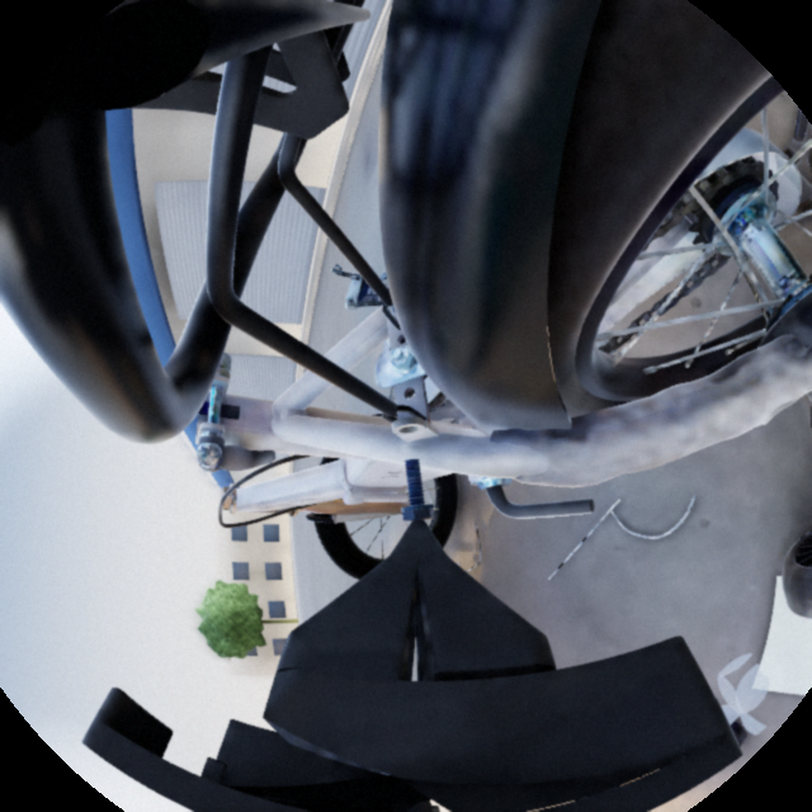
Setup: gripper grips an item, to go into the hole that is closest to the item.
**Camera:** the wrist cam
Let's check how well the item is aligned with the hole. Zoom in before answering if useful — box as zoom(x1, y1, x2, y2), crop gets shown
zoom(340, 410, 500, 570)
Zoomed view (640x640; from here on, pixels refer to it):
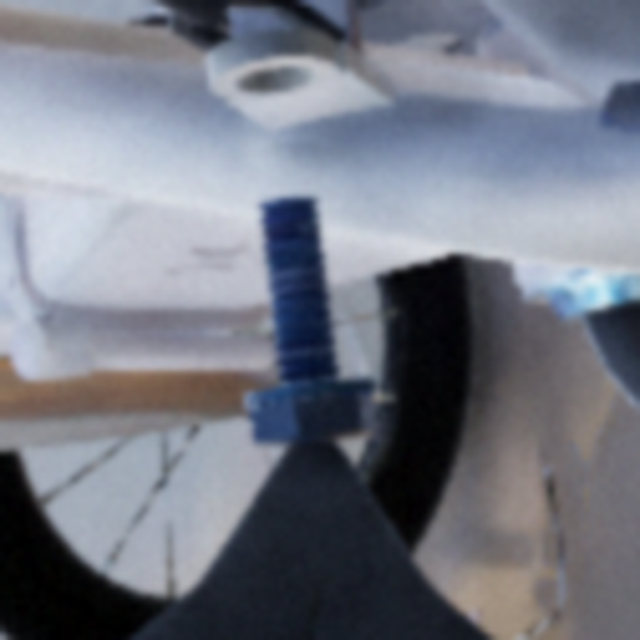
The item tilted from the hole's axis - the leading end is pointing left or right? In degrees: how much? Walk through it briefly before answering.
Leading end at (287,203)
20 mm back along its center line: (314,419)
If it were straight, that would be at (310,419)
The difference has a component of 3.7 px right
At about 11.32 px/mm, that's 3.7 / 11.32 = 0.3 mm
Its rear end leans asin(0.3 / 20) = 1° that way, so its leading end points left
Answer: 1 degree left
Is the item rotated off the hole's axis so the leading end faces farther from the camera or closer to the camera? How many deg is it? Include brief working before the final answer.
If it were straight, the item would be seen about 76° from end-on
It's seen about 78° from end-on
Its rear end leans 78 - 76 = 2° farther from the camera, so its leading end points closer to the camera
Answer: 2 degrees closer
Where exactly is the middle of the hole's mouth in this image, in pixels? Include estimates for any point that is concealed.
(275,80)
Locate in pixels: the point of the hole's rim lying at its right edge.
(314,76)
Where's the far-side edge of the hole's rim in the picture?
(276,92)
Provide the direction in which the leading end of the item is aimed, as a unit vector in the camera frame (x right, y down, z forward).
[-0.11, -0.92, 0.36]
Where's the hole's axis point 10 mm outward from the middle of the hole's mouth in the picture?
(286,184)
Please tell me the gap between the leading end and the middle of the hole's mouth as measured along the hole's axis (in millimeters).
11.0
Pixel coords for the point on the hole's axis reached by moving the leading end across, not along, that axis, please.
(287,195)
